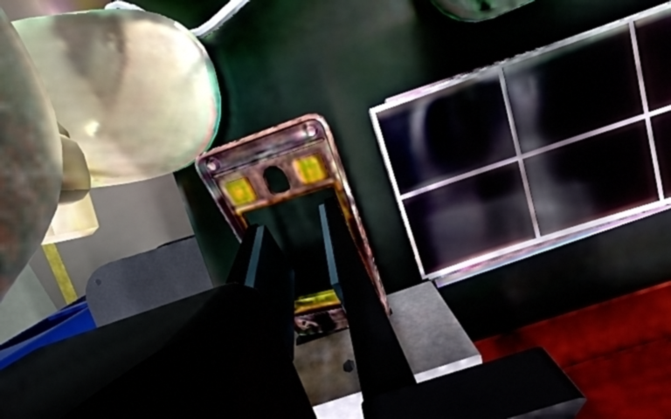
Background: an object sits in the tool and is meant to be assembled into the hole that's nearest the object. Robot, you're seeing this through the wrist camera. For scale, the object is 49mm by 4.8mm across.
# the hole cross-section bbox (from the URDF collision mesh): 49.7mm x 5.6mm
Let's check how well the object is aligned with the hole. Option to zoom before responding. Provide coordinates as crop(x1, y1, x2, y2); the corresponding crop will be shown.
crop(170, 119, 470, 419)
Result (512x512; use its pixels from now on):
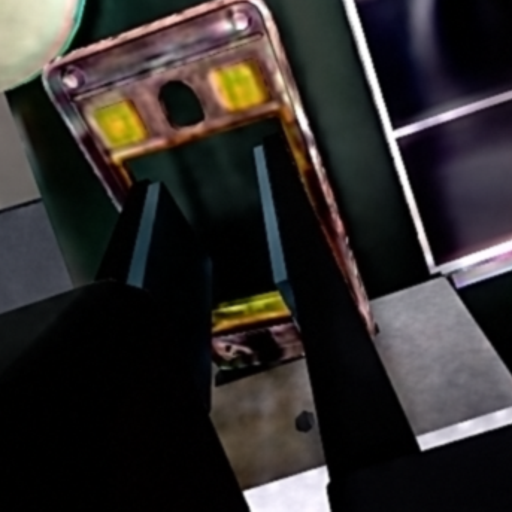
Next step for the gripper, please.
Roll the object 9° anticlockwise, as seen from its back end. Then slide it straight in.
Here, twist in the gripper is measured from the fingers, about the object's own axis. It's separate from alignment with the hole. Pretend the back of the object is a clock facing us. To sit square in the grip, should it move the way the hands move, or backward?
It should move backward, 9°.
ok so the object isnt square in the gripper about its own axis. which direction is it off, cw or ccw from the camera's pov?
cw
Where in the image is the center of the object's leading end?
[295, 351]
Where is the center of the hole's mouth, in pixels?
[295, 352]
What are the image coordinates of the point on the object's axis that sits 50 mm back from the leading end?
[230, 212]
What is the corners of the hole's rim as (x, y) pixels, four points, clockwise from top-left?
[215, 370], [374, 317], [380, 332], [214, 387]
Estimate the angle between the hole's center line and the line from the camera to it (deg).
43°
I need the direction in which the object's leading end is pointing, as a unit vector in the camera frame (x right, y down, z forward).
[0.32, 0.86, 0.41]
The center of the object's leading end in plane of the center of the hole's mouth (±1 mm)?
yes
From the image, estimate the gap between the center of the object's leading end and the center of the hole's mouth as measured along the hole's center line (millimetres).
0 mm
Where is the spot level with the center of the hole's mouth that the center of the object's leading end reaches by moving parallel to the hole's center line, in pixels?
[295, 352]
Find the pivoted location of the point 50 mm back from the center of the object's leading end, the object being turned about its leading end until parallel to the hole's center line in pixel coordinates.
[228, 212]
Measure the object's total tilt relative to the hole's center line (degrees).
1°
